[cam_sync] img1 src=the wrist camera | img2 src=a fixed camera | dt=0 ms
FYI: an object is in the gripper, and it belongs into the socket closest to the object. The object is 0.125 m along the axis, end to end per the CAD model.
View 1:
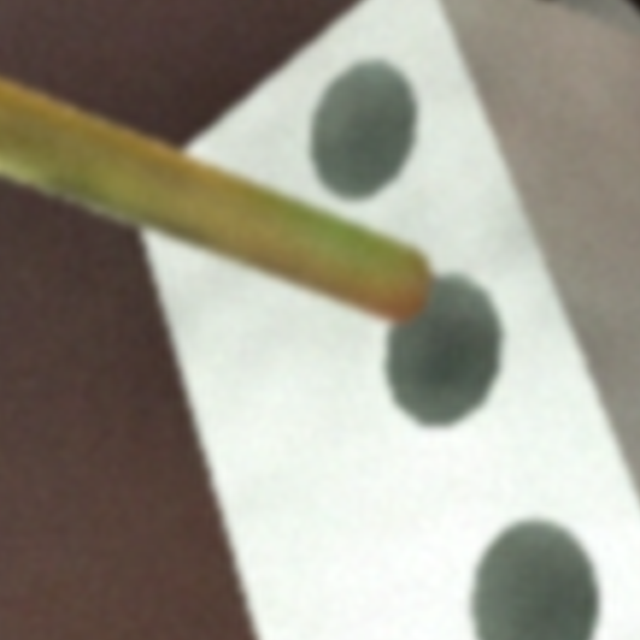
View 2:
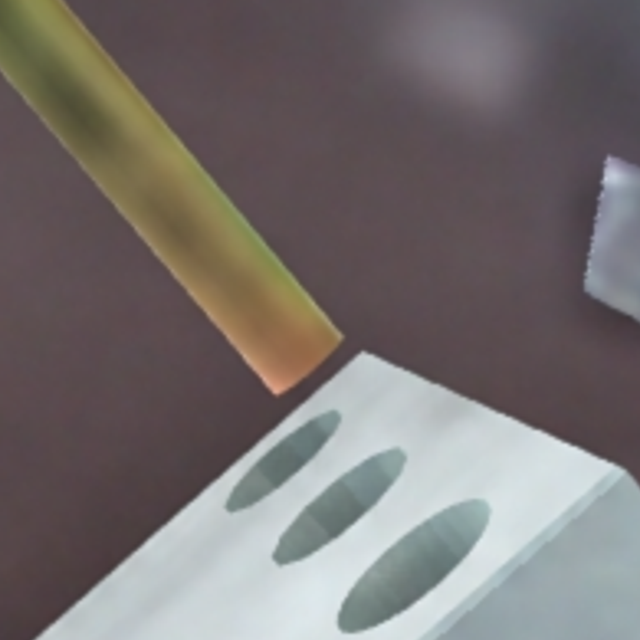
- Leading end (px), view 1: (402, 285)
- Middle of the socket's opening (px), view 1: (442, 349)
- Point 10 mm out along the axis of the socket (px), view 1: (348, 321)
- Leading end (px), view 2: (308, 365)
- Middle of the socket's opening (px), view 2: (338, 506)
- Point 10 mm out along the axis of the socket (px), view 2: (244, 395)
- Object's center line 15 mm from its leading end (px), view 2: (163, 190)
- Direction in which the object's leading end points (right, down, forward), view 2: [0.64, 0.73, 0.22]
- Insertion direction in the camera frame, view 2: [0.64, 0.71, 0.28]
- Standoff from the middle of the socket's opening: 8.5 mm
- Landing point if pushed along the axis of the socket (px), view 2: (387, 459)
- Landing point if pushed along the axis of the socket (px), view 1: (482, 310)
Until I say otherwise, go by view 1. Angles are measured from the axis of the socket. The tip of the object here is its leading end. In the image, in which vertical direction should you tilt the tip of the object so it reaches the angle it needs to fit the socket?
Up
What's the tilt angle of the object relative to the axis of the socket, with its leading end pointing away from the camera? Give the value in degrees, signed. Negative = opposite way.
-2
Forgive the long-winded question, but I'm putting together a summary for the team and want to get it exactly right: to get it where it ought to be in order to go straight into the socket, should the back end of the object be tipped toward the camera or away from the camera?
Toward
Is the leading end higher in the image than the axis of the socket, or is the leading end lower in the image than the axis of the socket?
Higher
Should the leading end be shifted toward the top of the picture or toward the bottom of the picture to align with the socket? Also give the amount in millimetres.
3.7 mm down
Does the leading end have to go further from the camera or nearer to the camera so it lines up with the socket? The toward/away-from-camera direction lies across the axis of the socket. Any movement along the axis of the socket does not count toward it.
Further
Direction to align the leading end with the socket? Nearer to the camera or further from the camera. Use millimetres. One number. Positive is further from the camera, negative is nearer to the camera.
+2.8
